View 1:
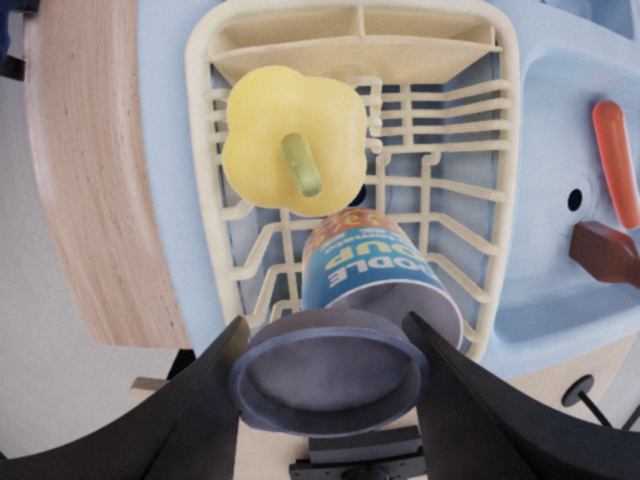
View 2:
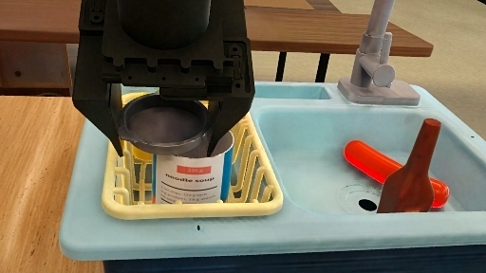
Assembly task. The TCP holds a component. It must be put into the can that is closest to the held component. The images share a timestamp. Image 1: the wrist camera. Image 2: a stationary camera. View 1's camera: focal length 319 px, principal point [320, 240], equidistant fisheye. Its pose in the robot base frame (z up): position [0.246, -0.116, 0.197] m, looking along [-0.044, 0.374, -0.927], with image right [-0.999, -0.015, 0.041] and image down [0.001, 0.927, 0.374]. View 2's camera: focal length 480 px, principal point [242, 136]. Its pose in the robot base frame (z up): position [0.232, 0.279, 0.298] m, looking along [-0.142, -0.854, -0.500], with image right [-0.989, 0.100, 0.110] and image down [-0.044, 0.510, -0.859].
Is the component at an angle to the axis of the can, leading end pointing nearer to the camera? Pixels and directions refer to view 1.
yes

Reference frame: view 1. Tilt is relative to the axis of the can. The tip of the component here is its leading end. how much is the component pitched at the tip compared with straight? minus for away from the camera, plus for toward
+8°

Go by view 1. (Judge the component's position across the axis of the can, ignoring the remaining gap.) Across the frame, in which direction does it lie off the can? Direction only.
left

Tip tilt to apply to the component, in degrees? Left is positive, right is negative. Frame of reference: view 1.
+3°

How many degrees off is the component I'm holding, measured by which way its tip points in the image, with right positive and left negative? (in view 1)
3°
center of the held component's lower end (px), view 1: [328, 369]
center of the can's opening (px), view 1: [385, 351]
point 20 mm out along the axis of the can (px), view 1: [397, 391]
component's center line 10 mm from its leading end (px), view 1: [329, 392]
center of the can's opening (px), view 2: [194, 136]
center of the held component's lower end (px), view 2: [165, 129]
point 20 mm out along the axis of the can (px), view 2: [195, 113]
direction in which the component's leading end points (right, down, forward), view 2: [-0.11, 0.78, 0.61]
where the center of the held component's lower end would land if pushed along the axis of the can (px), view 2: [165, 136]
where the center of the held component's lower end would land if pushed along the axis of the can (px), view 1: [327, 357]

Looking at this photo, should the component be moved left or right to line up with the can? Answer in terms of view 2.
It should be moved right.
